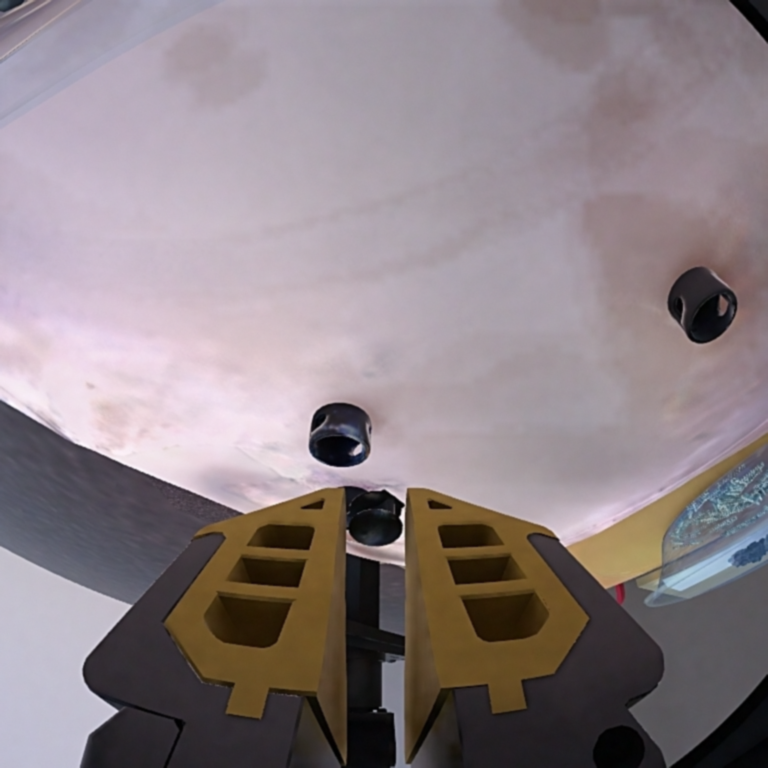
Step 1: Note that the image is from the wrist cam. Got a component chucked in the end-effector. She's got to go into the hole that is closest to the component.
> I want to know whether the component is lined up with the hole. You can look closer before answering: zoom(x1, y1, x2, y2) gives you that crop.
zoom(260, 400, 480, 620)
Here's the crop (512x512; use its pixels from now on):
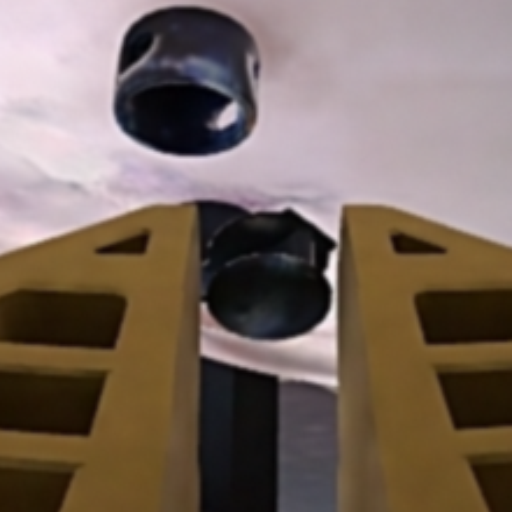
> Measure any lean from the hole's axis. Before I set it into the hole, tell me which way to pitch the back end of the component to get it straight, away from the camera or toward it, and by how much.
Away from the camera by 15.8°
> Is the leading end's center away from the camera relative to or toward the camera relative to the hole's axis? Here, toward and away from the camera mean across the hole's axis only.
Away
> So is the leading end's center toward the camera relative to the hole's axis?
No
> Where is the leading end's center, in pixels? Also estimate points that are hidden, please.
(269, 252)
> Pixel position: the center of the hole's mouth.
(184, 119)
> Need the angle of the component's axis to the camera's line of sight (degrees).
47.4°
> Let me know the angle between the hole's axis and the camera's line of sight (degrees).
55.3°
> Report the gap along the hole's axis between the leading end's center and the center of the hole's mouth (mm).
12.9 mm
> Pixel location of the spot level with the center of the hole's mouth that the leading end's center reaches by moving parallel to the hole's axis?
(270, 153)
